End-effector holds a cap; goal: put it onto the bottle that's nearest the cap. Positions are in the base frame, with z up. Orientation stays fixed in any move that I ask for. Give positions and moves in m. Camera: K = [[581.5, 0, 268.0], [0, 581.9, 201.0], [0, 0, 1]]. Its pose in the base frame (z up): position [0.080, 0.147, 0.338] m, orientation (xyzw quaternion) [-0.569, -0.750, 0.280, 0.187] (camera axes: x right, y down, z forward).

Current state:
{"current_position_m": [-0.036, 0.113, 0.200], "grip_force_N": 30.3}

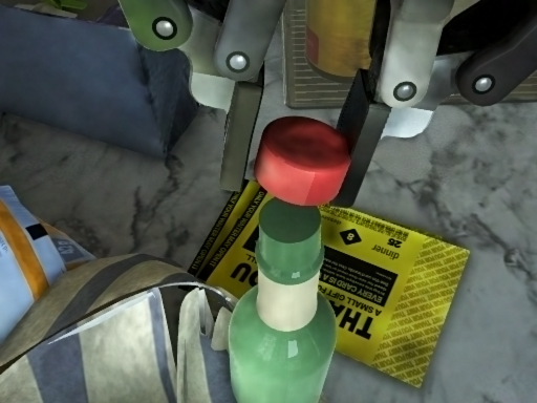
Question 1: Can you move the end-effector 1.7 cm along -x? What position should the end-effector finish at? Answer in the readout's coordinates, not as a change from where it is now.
[-0.053, 0.113, 0.200]

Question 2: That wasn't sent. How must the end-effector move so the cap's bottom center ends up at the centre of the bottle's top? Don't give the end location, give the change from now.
[-0.002, -0.003, -0.024]
